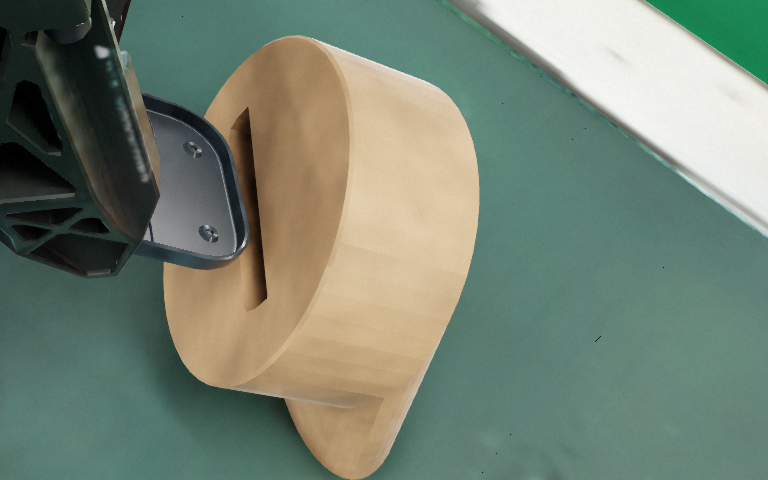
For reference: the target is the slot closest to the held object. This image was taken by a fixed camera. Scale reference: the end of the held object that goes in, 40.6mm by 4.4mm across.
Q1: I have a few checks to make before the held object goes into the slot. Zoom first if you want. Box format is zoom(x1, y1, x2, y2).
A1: zoom(60, 0, 440, 380)
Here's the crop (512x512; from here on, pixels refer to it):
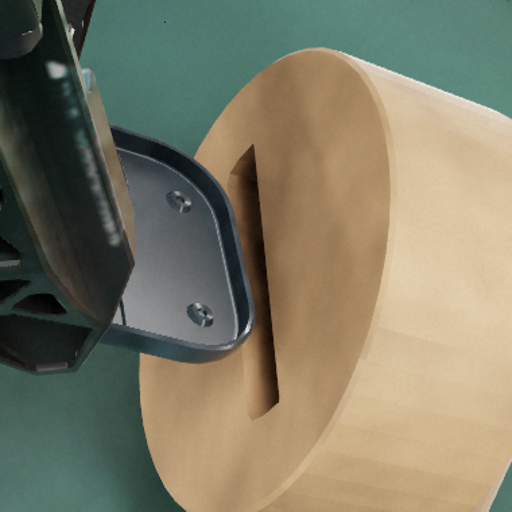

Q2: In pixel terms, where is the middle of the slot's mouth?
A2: (251,279)

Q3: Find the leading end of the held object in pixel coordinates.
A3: (237,266)

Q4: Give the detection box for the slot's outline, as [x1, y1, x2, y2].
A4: [228, 152, 278, 416]

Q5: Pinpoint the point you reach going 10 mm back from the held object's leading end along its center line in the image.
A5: (174,248)

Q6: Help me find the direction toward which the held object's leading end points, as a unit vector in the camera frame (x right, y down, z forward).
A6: [0.80, 0.23, 0.56]

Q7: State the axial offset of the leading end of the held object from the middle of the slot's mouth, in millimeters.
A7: 3.3

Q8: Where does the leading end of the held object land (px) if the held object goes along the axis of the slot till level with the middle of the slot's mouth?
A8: (257,271)

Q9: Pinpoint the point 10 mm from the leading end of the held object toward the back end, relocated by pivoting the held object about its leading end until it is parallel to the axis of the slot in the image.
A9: (174,248)

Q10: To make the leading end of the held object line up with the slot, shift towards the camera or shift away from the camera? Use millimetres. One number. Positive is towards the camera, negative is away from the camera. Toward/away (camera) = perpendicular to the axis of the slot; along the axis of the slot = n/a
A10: -1.0

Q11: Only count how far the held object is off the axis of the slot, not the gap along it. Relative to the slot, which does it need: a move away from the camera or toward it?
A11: away

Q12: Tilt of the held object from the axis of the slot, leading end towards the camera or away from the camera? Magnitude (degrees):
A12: 0 deg

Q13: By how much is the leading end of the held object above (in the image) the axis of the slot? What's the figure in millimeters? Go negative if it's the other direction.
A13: +1.4

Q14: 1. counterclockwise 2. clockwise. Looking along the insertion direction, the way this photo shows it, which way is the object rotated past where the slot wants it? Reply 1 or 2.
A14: 1

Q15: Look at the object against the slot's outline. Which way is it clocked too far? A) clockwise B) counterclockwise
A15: B
